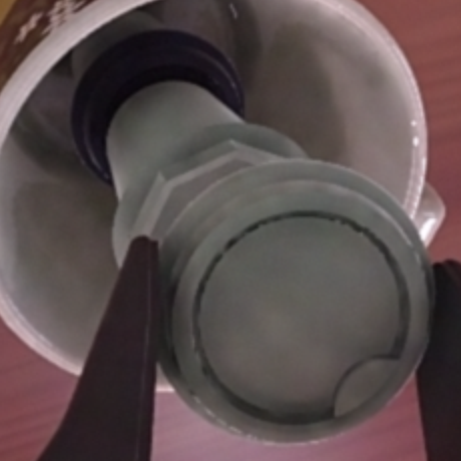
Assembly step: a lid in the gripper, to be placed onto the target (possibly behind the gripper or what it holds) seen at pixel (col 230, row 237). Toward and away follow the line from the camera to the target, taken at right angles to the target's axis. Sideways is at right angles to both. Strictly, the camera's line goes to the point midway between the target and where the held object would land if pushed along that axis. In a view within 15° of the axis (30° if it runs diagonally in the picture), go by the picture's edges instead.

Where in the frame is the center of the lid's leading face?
(292, 301)

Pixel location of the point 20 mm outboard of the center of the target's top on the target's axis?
(276, 310)

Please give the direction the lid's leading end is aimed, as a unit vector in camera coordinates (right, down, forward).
[-0.15, -0.15, 0.98]

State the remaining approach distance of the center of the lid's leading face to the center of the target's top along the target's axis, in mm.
30 mm

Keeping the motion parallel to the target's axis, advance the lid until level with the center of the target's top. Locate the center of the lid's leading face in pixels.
(219, 191)

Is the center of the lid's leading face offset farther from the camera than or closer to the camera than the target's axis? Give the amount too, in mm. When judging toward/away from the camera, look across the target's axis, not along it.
Closer, 8 mm

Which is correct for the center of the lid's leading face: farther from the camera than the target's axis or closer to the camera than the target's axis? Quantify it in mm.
Closer, 8 mm

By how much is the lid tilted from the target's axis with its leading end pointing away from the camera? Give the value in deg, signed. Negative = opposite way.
22

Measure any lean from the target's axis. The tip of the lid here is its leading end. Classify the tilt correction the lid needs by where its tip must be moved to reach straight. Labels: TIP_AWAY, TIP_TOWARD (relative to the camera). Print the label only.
TIP_TOWARD

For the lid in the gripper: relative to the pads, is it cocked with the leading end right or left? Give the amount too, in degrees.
0°

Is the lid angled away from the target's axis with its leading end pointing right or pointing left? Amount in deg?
Right, 1°
